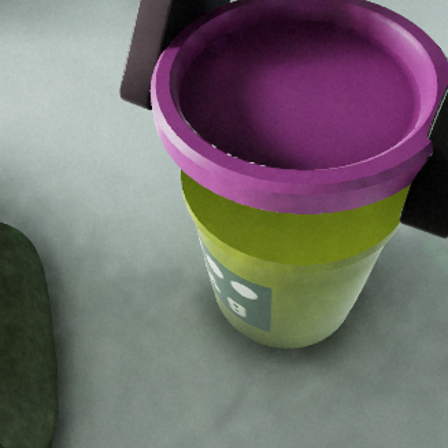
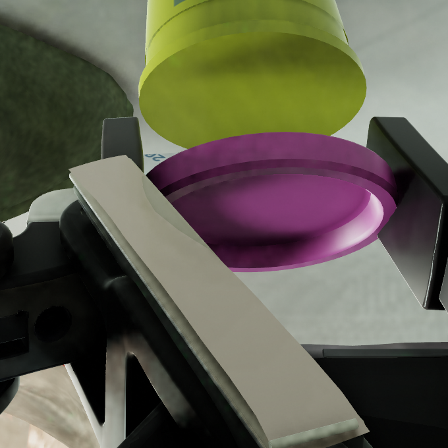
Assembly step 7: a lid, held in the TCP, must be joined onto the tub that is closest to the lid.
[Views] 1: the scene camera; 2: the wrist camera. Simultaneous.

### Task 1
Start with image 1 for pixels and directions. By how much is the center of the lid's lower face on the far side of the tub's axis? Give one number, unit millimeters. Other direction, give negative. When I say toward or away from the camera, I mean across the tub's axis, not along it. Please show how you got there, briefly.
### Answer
Image 1: leading end at (294, 96), tub at (292, 164)
Image 2: leading end at (262, 195), tub at (251, 101)
Let g be the gap along the axis, d the offset away from image 1's camera, and s the offset to the right in image 1
s ≈ -0.1 mm
In image 1 it looks 11.8 mm out along the axis: 0.66 g + 0.75 d = 11.8
In image 2 it looks 18.4 mm out along the axis: 0.84 g - 0.53 d - 0.13 s = 18.4
Solving: g = 20.5 mm, d = -2.3 mm
So: -2.3
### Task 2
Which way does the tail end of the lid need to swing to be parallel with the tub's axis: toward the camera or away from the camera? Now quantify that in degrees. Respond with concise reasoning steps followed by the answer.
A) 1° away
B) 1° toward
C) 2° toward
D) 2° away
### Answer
If it were straight, the lid would be seen about 49° from end-on
It's seen about 47° from end-on
Its tail end leans 49 - 47 = 2° toward the camera, so its leading end points away from the camera
So: D
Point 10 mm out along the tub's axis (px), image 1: (293, 129)
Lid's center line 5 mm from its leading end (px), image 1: (295, 75)
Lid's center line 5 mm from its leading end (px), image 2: (265, 219)
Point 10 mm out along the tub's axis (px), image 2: (255, 143)
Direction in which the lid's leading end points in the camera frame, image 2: [-0.03, -0.82, 0.56]
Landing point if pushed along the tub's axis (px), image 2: (254, 106)
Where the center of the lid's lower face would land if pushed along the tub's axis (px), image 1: (291, 172)
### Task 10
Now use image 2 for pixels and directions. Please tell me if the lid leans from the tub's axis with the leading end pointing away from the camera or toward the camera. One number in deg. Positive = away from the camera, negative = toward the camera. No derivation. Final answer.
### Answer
-1
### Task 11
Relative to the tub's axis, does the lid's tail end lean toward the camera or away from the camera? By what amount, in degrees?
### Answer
Away, 1°
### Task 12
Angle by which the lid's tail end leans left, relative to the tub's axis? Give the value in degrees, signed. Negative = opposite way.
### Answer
-1
